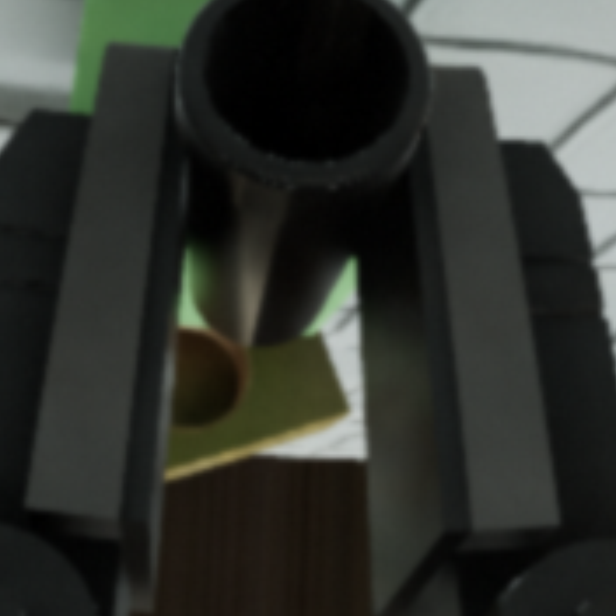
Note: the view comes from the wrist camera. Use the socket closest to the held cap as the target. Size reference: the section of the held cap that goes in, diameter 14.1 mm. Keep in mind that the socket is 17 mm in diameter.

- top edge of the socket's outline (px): (189, 312)
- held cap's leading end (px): (258, 282)
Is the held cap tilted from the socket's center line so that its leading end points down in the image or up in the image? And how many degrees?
down, 2°
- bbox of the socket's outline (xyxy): [127, 313, 247, 427]
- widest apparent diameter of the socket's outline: 120 px
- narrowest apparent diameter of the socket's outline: 114 px
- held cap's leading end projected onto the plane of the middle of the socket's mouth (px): (211, 374)
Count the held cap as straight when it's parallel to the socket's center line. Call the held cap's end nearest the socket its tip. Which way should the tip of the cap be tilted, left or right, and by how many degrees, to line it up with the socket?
Left, 4 degrees
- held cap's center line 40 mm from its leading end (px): (300, 94)
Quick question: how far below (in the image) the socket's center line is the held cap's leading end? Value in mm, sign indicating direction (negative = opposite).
1
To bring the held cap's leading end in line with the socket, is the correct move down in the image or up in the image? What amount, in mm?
up, 1 mm
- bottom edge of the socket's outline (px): (186, 427)
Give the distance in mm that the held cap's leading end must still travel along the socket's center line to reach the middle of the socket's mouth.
Unclear when looking along the axis: about 42 to 59 mm. A look from the side would help.
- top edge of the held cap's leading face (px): (258, 219)
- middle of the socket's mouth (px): (187, 369)
